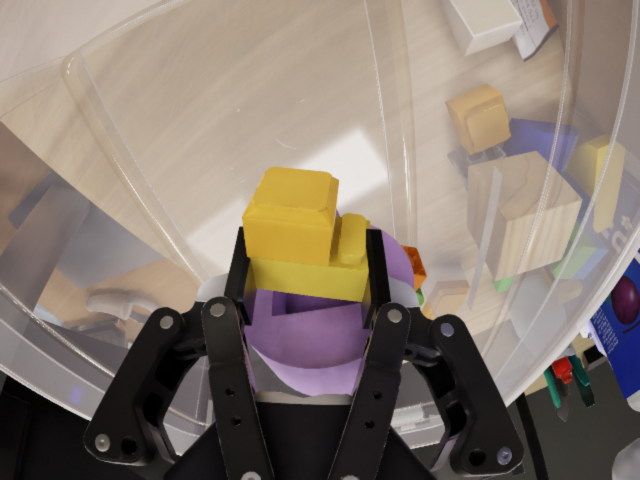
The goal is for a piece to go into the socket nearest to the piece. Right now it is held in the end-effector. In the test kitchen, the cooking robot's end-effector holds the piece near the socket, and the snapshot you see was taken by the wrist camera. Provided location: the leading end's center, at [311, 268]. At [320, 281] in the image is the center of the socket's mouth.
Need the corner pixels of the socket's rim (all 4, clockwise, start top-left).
[274, 263], [364, 248], [374, 300], [271, 316]
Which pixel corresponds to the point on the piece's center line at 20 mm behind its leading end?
[313, 235]
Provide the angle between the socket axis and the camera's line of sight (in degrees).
39
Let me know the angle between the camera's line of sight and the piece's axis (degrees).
43
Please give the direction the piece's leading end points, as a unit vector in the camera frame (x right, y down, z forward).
[-0.06, 0.75, 0.66]
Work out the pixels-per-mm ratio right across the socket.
2.0
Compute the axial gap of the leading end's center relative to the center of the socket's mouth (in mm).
18.5
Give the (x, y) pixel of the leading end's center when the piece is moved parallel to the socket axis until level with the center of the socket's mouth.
[319, 291]
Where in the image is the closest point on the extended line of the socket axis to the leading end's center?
[312, 257]
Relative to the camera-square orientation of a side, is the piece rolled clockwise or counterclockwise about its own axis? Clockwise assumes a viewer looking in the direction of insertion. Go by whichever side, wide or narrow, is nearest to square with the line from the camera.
clockwise
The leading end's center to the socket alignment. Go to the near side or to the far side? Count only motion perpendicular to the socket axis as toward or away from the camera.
far side
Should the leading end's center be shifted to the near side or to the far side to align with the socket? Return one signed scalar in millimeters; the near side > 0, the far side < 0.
-6.5
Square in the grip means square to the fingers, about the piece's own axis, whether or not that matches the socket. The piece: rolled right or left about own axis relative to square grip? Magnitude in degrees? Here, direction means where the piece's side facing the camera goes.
6° left
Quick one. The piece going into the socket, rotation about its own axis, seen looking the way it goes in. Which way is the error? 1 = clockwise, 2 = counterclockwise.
1
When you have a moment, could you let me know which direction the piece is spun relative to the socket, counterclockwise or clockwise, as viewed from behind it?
Clockwise
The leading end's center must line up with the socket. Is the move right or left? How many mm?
2.1 mm right
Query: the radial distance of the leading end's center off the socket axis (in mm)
6.8
